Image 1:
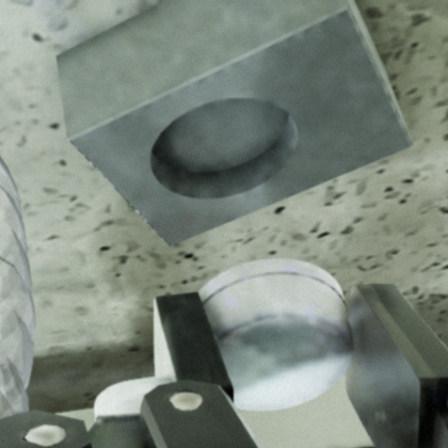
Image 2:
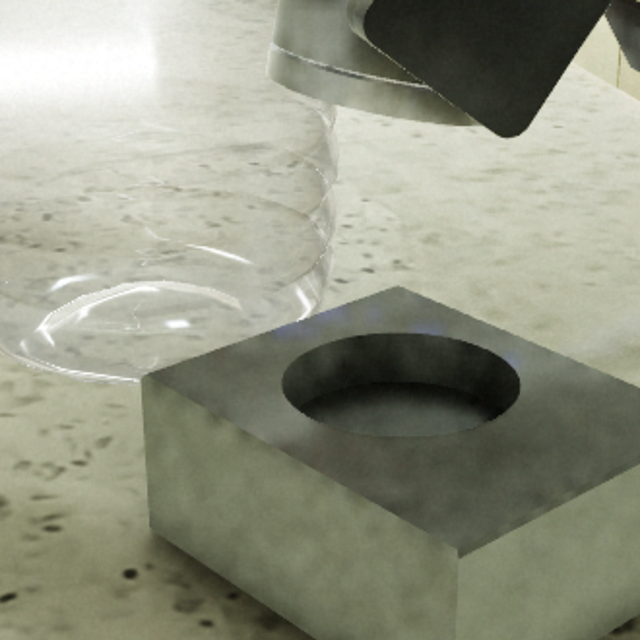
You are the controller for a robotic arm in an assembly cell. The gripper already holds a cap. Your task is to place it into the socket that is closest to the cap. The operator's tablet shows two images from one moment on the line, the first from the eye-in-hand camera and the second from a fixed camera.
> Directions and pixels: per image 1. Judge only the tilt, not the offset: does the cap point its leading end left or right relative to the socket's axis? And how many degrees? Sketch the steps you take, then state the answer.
Leading end at [264, 313]
10 mm back along its center line: [274, 357]
If it were straight, that would be at [275, 363]
The difference has a component of 0.1 px right
At about 5.95 px/mm, that's 0.1 / 5.95 = 0.0 mm
Its back end leans asin(0.0 / 10) = 0° that way
Answer: 0 degrees

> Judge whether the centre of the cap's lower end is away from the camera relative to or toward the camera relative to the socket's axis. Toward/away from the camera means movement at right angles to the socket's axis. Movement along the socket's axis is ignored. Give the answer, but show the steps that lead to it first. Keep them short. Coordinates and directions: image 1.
Image 1: leading end at [264, 313], socket at [223, 151]
Image 2: leading end at [390, 98], socket at [401, 381]
Let g be the gap along the axis, d the offset away from image 1's camera, and s the offset to the right in image 1
s ≈ 0.2 mm
In image 1 it looks 29.2 mm out along the axis: 0.78 g + 0.63 d = 29.2
In image 2 it looks 31.6 mm out along the axis: 0.9 g - 0.22 d - 0.39 s = 31.6
Solving: g = 35.7 mm, d = 2.1 mm
Answer: away

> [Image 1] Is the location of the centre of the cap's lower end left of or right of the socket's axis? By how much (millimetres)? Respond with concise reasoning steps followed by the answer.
Leading end at [264, 313], socket at [223, 151]
Gap along the axis ≈ 35.8 mm
Pushed straight in, it lands at [226, 157]
Its miss has a component of 1.1 px right
Scale that way ≈ 5.21 px/mm
Offset = 1.1 / 5.21 = 0.2 mm
Answer: right, 0.2 mm

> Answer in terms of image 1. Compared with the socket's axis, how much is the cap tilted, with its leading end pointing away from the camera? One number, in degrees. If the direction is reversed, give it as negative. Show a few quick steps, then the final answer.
If it were straight, the cap would be seen about 61° from end-on
It's seen about 49° from end-on
Its back end leans 61 - 49 = 12° toward the camera, so its leading end points away from the camera
Answer: 12
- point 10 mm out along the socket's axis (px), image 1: [233, 192]
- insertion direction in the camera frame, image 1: [-0.13, -0.84, 0.52]
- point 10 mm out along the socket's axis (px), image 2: [402, 306]
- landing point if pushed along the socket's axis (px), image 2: [387, 385]

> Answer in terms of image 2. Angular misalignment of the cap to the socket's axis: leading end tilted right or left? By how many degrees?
left, 10 degrees
